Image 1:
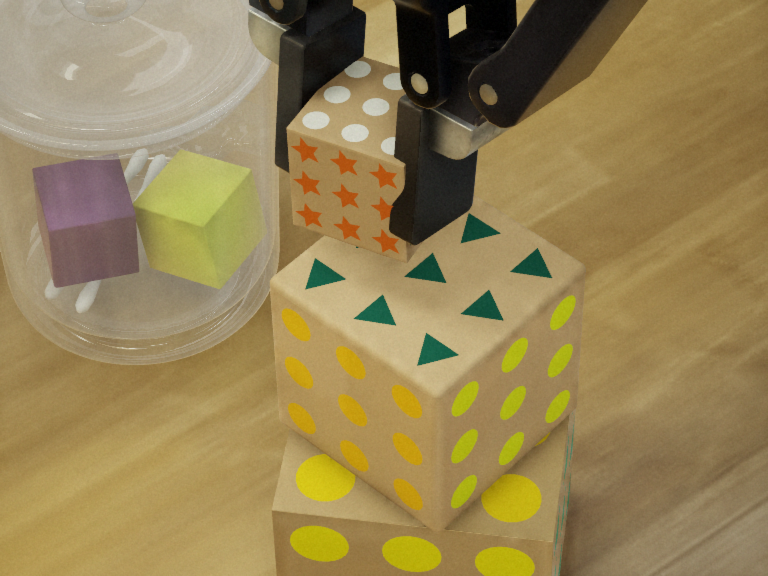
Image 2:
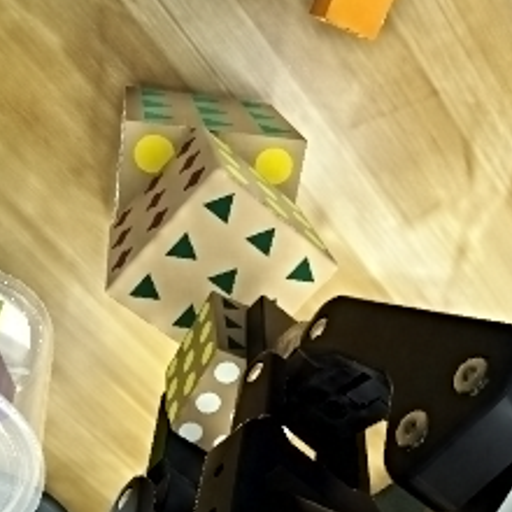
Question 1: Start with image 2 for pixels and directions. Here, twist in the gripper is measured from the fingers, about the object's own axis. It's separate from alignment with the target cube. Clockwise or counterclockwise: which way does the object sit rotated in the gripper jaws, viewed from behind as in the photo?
Counterclockwise

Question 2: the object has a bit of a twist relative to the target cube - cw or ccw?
ccw

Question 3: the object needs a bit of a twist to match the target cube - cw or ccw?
cw

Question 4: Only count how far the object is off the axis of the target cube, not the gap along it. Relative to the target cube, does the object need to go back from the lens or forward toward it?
Forward toward the lens, 10.7 mm.

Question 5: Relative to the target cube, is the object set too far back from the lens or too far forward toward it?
Too far back from the lens, 10.7 mm.

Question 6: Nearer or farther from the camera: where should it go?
nearer

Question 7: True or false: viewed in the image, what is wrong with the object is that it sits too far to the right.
False

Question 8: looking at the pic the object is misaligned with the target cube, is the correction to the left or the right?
to the right

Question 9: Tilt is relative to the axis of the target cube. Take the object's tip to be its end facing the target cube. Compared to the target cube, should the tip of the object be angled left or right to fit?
Left.

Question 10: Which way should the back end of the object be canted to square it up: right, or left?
It should be canted right.
